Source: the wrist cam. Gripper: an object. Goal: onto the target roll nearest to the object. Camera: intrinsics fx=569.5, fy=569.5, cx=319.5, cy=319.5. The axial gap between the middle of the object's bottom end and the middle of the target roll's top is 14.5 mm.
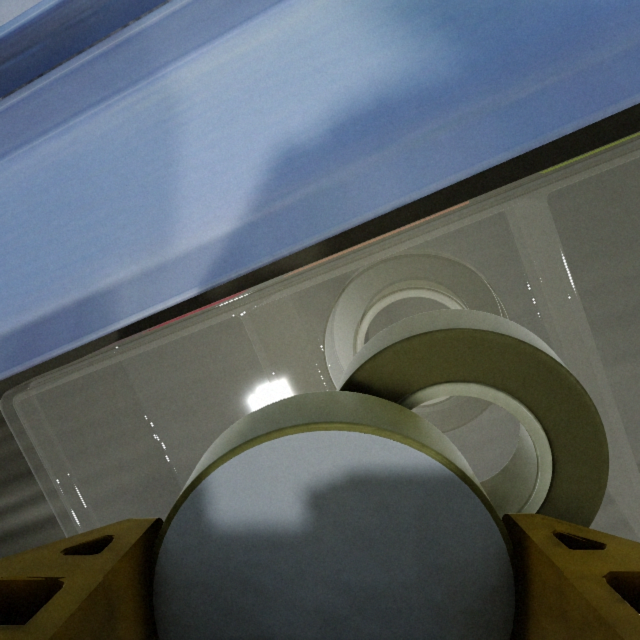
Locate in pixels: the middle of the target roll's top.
[458, 467]
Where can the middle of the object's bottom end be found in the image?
[332, 539]
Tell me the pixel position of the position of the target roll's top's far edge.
[449, 590]
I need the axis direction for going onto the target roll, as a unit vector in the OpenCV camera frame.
[0.16, -0.22, 0.96]
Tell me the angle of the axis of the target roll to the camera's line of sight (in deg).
27.3 degrees
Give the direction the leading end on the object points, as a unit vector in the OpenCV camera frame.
[0.02, -0.14, 0.99]
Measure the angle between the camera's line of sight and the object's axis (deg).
29.2 degrees
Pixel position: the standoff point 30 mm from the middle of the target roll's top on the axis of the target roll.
[474, 566]
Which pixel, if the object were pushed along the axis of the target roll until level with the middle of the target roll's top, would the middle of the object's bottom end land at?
[342, 496]
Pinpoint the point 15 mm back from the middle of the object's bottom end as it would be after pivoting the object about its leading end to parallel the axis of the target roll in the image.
[319, 597]
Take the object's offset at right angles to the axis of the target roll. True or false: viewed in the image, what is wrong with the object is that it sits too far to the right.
False
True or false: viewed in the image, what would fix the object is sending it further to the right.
True
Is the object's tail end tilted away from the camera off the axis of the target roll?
No
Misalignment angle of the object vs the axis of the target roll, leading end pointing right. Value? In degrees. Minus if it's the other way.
-7.8
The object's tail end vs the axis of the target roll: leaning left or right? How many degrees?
Right, 7.8 degrees
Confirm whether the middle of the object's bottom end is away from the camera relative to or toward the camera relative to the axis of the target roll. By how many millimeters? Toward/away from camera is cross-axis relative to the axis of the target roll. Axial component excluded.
Away, 8.7 mm
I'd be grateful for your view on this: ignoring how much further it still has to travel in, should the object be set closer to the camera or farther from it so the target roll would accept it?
closer
